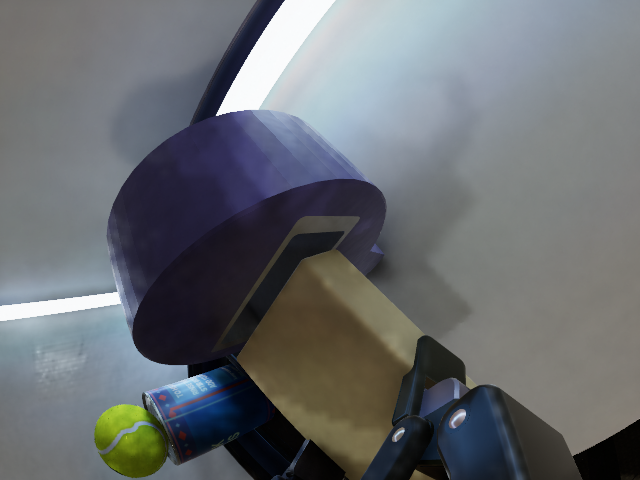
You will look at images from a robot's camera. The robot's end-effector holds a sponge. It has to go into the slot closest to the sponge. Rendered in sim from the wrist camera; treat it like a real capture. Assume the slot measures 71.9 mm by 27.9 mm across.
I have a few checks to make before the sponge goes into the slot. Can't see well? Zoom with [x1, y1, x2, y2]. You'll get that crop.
[150, 130, 500, 480]
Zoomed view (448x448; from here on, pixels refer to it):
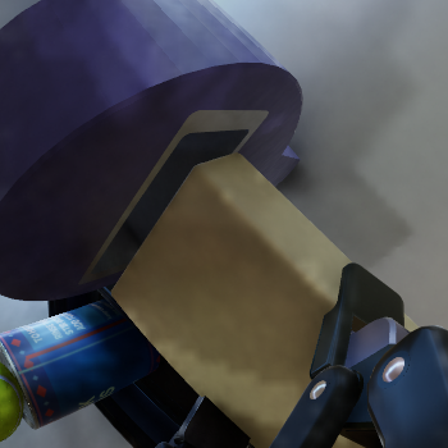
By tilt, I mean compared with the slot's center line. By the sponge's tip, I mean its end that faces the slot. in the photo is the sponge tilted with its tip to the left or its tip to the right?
left
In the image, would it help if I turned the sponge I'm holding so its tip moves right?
Yes
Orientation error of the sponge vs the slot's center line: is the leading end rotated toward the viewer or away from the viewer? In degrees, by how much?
2.0 degrees toward
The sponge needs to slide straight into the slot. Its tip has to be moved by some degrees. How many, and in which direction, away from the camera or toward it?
2.0 degrees, away from the camera.
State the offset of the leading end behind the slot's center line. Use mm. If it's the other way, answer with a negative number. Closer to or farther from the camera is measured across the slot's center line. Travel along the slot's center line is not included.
+5
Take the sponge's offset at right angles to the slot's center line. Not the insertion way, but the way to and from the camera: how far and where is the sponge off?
5 mm too far from the camera
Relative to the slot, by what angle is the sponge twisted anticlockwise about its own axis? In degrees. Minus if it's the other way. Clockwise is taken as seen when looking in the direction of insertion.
-1.2
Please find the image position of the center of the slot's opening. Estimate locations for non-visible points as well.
[160, 211]
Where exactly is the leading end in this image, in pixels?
[166, 229]
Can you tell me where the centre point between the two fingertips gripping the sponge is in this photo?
[302, 331]
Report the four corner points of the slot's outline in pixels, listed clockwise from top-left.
[185, 133], [251, 129], [146, 255], [88, 275]
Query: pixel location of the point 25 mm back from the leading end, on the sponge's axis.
[218, 287]
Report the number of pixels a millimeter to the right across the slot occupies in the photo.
3.1
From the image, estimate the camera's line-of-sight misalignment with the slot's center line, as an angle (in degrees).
70.2
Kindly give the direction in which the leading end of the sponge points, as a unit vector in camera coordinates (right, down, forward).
[-0.67, -0.66, 0.33]
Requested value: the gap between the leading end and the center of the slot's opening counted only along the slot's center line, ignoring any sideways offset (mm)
4
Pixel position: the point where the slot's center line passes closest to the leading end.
[167, 222]
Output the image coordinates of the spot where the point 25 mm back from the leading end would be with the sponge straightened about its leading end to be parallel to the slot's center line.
[209, 293]
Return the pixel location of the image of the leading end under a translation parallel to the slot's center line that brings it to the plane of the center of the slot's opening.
[159, 219]
